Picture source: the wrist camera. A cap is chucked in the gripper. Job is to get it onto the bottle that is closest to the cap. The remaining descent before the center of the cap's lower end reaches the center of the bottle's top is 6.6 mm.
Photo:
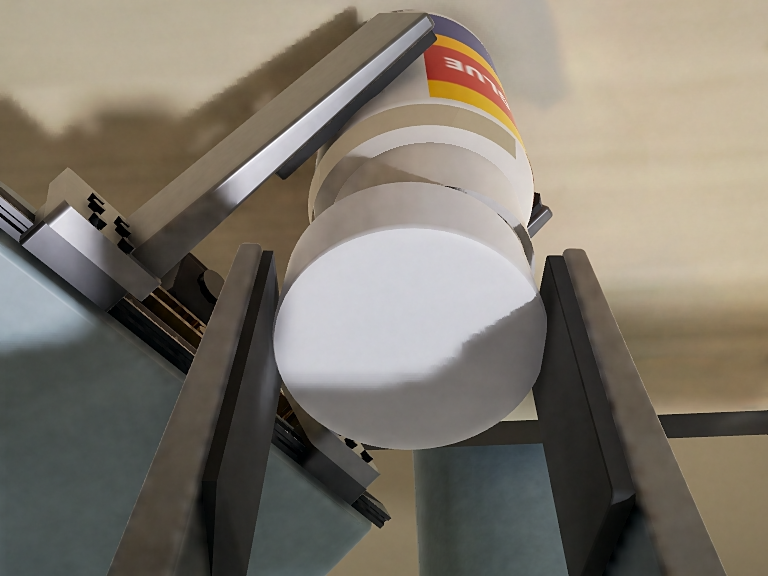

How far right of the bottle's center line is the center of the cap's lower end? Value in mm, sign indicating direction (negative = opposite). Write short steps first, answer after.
Leading end at (407, 296), bottle at (429, 277)
Gap along the axis ≈ 6.6 mm
Pushed straight on, it lands at (406, 277)
Its miss has a component of 23.1 px left
Scale that way ≈ 4.51 px/mm
Offset = 23.1 / 4.51 = 5.1 mm
Final answer: -5.1
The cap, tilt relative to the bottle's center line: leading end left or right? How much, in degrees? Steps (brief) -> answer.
Leading end at (407, 296)
10 mm back along its center line: (408, 322)
If it were straight, that would be at (408, 328)
The difference has a component of 0.4 px right
At about 4.95 px/mm, that's 0.4 / 4.95 = 0.1 mm
Its tail end leans asin(0.1 / 10) = 1° that way, so its leading end points left
Final answer: 1° left
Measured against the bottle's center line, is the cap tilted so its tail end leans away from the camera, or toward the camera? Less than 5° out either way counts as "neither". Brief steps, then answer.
Leading end at (407, 296)
10 mm back along its center line: (408, 322)
If it were straight, that would be at (408, 328)
The difference has a component of 5.1 px toward the camera
At about 3.65 px/mm, that's 5.1 / 3.65 = 1.4 mm
Its tail end leans asin(1.4 / 10) = 8° that way, so its leading end points away from the camera
Final answer: Toward
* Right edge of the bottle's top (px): (536, 270)
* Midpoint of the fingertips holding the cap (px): (409, 306)
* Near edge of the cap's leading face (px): (399, 182)
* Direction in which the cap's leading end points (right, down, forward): [0.00, -0.52, 0.86]
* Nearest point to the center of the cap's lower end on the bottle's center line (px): (431, 296)
